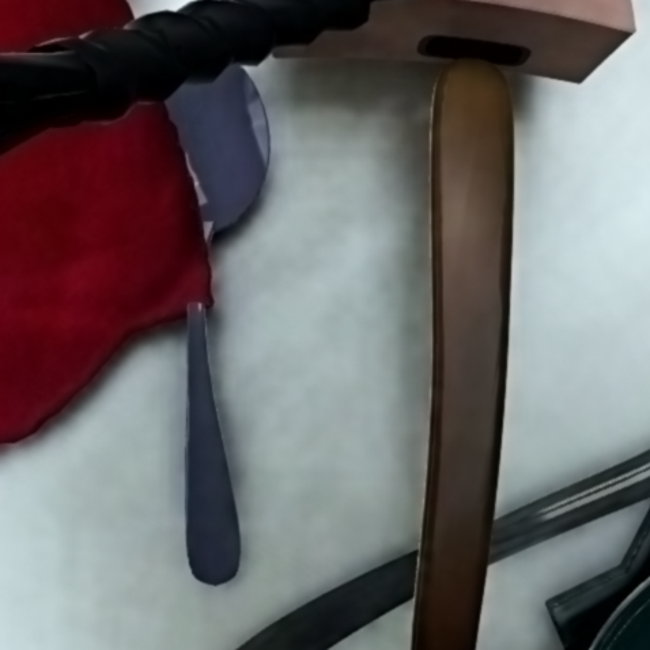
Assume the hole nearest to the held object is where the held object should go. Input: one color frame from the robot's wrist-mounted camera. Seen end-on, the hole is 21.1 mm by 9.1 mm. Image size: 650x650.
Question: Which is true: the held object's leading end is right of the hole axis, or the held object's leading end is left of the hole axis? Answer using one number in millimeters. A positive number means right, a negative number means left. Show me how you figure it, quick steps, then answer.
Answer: Leading end at (474, 61), hole at (474, 50)
Gap along the axis ≈ 1.0 mm
Pushed straight in, it lands at (473, 57)
Its miss has a component of 0.9 px left
Scale that way ≈ 4.55 px/mm
Offset = 0.9 / 4.55 = 0.2 mm
Answer: -0.2

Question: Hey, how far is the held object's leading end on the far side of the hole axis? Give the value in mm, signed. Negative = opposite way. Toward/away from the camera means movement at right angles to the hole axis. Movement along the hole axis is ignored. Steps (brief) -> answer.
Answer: Leading end at (474, 61), hole at (474, 50)
Gap along the axis ≈ 1.0 mm
Pushed straight in, it lands at (473, 57)
Its miss has a component of 7.1 px away from the camera
Scale that way ≈ 2.01 px/mm
Offset = 7.1 / 2.01 = 3.5 mm
Answer: +3.5

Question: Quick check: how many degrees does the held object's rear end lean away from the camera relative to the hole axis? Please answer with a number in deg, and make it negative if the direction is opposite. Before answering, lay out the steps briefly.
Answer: Leading end at (474, 61)
50 mm back along its center line: (467, 252)
If it were straight, that would be at (483, 254)
The difference has a component of 0.7 px toward the camera
At about 1.04 px/mm, that's 0.7 / 1.04 = 0.7 mm
Its rear end leans asin(0.7 / 50) = 1° that way, so its leading end points away from the camera
Answer: -1

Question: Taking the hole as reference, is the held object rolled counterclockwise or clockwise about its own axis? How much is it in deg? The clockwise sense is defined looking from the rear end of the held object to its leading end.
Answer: Counterclockwise, 2 degrees

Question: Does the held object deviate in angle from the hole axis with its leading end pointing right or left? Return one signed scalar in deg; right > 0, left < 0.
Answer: +4

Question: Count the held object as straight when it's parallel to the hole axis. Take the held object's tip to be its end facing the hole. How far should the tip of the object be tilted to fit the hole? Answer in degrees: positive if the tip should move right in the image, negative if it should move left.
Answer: -4°
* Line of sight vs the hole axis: 59 degrees
